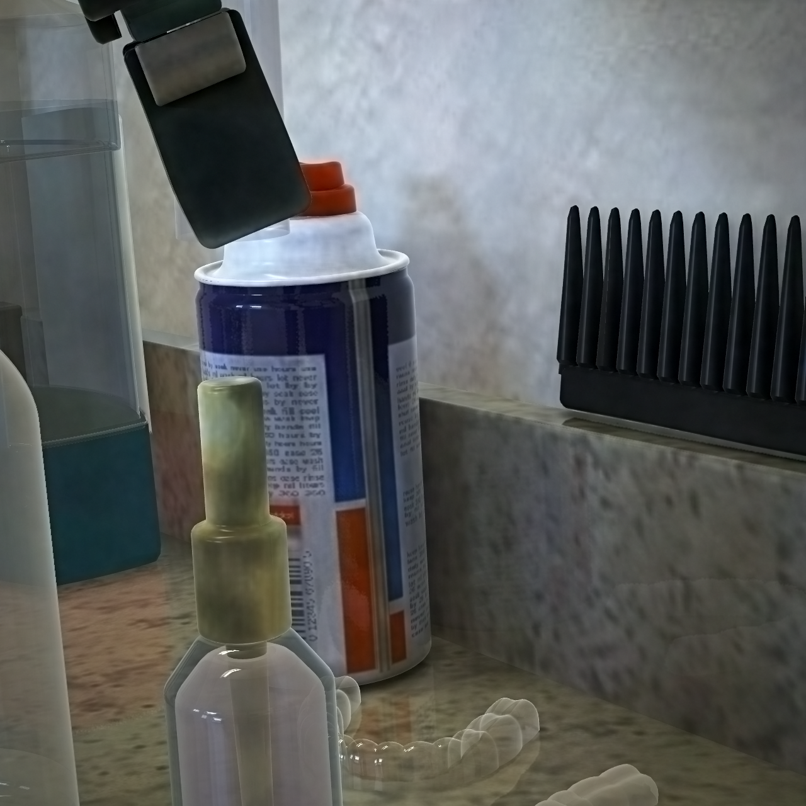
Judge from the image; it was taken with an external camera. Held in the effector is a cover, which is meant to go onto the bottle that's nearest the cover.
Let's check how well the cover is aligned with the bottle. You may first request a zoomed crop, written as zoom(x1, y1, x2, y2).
zoom(130, 160, 400, 430)
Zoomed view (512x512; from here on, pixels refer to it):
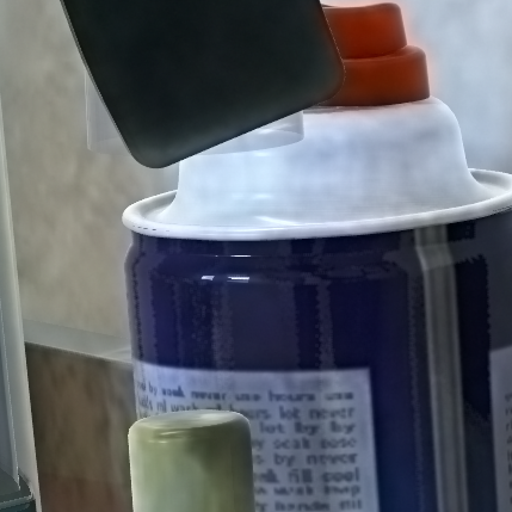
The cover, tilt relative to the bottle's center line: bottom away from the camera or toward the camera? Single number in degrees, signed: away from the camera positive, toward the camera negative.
0.5
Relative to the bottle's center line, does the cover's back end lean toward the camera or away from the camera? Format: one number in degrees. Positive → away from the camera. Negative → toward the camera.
-0.5
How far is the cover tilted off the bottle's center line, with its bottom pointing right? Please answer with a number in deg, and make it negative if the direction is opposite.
-0.9
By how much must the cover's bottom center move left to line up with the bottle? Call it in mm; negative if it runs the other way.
3
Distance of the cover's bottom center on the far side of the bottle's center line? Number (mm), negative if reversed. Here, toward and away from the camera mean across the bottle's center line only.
3
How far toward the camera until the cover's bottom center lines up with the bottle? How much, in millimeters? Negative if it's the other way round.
3
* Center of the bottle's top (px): (188, 419)
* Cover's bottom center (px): (196, 142)
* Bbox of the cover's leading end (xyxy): [88, 129, 304, 156]
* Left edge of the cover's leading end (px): (86, 148)
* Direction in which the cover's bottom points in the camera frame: [0.04, 0.98, 0.21]
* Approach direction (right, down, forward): [0.06, 0.98, 0.20]
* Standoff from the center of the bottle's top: 27 mm
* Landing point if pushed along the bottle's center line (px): (216, 410)
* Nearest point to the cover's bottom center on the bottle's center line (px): (167, 148)
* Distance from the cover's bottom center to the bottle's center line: 4 mm
